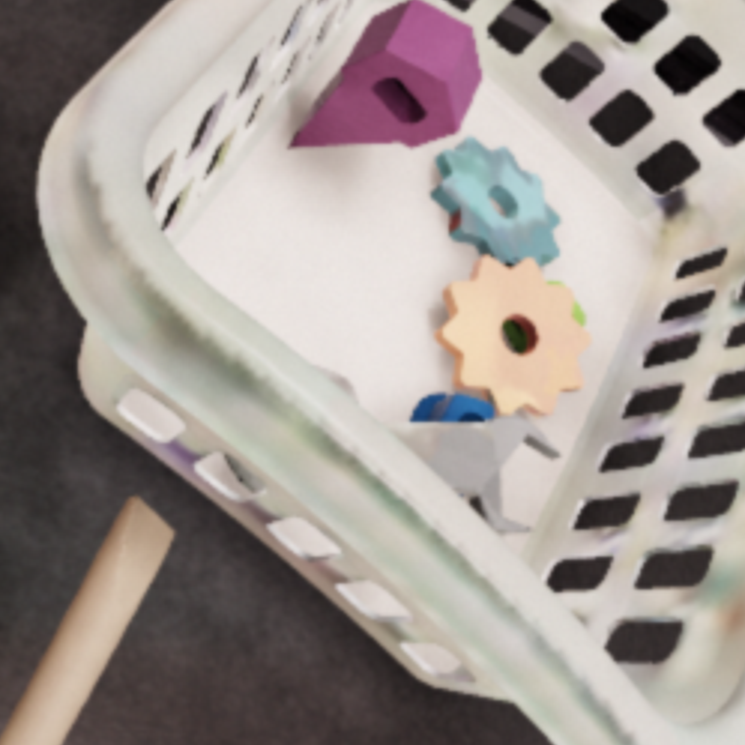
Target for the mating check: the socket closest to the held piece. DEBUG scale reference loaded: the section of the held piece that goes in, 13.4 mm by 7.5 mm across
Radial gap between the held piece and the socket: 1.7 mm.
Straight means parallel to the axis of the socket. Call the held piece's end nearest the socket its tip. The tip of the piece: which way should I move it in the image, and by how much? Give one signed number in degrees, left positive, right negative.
-2.1°
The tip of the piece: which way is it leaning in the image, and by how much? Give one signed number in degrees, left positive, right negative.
2.1°
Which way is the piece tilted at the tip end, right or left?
Left
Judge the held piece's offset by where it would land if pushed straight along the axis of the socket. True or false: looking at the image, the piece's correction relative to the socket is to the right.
True
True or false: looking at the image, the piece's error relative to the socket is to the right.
False
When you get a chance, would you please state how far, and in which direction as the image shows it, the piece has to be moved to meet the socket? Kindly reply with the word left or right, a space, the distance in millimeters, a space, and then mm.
right 4.1 mm
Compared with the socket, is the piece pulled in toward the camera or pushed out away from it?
Pulled in
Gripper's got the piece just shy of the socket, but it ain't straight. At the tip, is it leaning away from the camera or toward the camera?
Away
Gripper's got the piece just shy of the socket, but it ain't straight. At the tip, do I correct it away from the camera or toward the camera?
Toward
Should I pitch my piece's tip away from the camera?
No.
